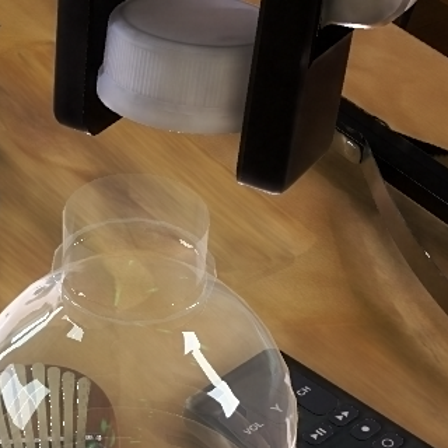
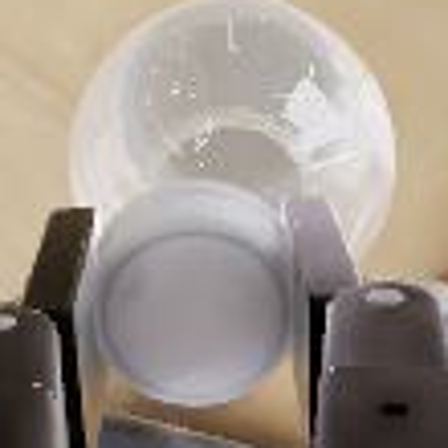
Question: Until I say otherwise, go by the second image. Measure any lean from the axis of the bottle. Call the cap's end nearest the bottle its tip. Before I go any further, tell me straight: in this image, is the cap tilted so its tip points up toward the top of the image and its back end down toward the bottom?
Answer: Yes
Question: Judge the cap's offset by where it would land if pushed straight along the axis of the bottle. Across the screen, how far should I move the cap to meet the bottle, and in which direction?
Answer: 4.5 mm to the right
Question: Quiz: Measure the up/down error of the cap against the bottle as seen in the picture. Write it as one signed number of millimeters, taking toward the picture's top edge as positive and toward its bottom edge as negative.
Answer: -6.4 mm
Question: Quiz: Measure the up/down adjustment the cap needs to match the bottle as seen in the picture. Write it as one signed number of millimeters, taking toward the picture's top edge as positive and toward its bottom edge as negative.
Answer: +6.4 mm
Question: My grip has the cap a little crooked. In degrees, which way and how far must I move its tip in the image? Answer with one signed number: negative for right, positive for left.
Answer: -2°
